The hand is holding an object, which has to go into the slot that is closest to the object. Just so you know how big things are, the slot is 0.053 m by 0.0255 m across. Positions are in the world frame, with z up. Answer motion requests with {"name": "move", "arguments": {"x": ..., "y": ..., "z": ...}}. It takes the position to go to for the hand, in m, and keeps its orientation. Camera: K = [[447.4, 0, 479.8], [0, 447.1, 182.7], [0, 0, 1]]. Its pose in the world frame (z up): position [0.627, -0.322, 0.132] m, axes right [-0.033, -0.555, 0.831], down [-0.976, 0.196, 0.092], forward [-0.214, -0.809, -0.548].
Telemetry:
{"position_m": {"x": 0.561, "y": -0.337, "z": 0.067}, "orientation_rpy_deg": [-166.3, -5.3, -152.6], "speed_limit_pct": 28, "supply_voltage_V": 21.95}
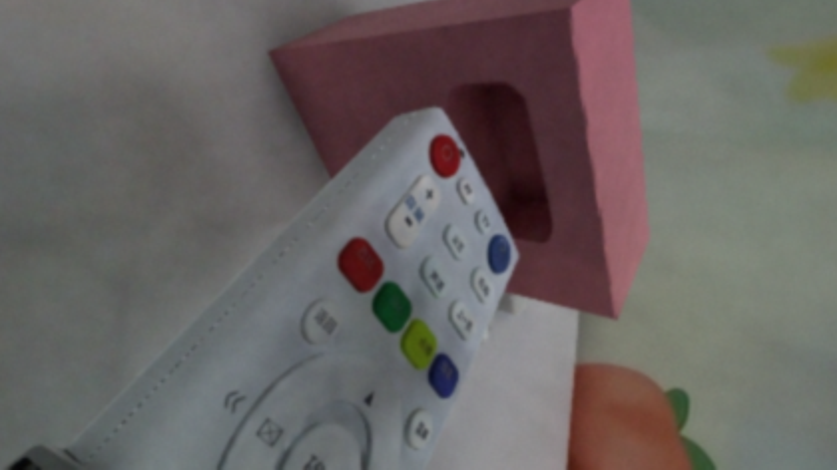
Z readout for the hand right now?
0.067 m
